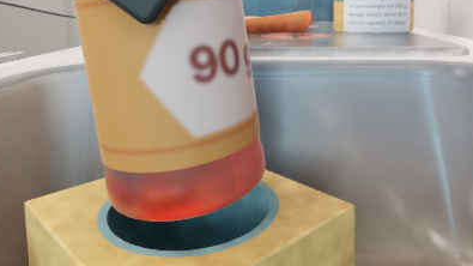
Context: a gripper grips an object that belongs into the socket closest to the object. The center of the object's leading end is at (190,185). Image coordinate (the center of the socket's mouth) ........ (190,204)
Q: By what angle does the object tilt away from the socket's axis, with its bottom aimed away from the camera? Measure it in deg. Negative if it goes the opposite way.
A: -1
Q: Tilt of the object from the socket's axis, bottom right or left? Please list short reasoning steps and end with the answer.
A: Bottom at (190,185)
30 mm back along its center line: (169,51)
If it were straight, that would be at (186,50)
The difference has a component of 17.0 px left
At about 4.78 px/mm, that's 17.0 / 4.78 = 3.6 mm
Its rear end leans asin(3.6 / 30) = 7° that way, so its bottom points right
=> right
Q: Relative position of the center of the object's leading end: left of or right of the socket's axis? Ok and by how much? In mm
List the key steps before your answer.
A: Bottom at (190,185), socket at (190,204)
Gap along the axis ≈ 4.5 mm
Pushed straight in, it lands at (190,204)
Its miss has a component of 0.1 px left
Scale that way ≈ 4.57 px/mm
Offset = 0.1 / 4.57 = 0.0 mm
=> 0.0 mm
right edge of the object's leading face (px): (264,170)
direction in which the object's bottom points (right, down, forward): [0.13, 0.98, 0.11]
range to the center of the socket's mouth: 10.2 cm
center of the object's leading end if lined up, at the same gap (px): (190,184)
